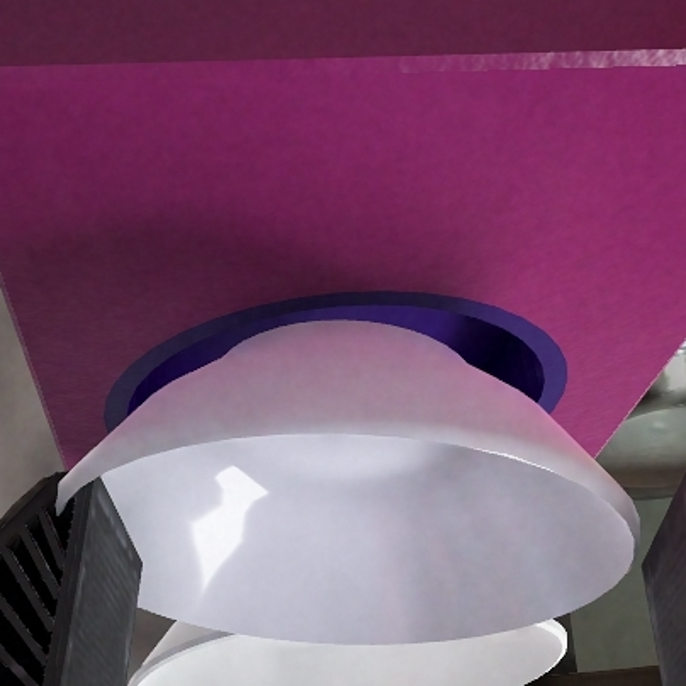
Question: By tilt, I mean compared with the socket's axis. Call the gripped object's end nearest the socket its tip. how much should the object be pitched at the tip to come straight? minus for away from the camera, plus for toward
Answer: +4°
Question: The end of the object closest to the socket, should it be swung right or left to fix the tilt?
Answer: It should be swung left.
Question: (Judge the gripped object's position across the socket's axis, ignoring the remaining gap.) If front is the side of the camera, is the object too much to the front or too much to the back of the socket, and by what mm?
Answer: Too much to the front, 19 mm.
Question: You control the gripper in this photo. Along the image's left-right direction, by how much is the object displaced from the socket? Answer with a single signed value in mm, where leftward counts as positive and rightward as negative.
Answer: -1 mm
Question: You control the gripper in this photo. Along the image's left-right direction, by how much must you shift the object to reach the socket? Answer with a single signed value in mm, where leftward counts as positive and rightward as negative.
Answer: +1 mm
